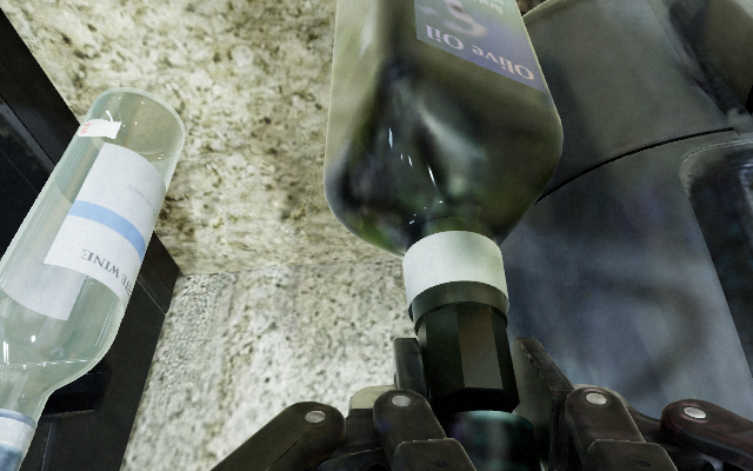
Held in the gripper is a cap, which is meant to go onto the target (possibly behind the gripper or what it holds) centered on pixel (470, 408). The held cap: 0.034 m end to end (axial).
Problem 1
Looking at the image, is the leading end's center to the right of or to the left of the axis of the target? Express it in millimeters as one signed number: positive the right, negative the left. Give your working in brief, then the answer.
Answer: Leading end at (475, 432), target at (470, 408)
Gap along the axis ≈ 4.6 mm
Pushed straight on, it lands at (473, 416)
Its miss has a component of 1.7 px to the right
Scale that way ≈ 3.72 px/mm
Offset = 1.7 / 3.72 = 0.5 mm
=> +0.5

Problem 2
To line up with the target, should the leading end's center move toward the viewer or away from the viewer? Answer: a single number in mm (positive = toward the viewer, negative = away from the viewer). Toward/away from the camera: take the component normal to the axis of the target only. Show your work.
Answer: Leading end at (475, 432), target at (470, 408)
Gap along the axis ≈ 4.6 mm
Pushed straight on, it lands at (473, 416)
Its miss has a component of 8.5 px away from the viewer
Scale that way ≈ 1.51 px/mm
Offset = 8.5 / 1.51 = 5.6 mm
=> +5.6

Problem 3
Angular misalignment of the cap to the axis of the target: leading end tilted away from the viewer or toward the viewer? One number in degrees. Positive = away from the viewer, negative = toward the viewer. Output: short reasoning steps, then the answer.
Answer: If it were straight, the cap would be seen about 69° from end-on
It's seen about 71° from end-on
Its back end leans 71 - 69 = 2° away from the viewer, so its leading end points toward the viewer
=> -2

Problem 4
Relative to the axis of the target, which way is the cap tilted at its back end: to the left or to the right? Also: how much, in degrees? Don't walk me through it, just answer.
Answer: 0°
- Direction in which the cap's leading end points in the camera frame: [0.00, -0.77, 0.64]
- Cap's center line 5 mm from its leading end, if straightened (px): (477, 451)
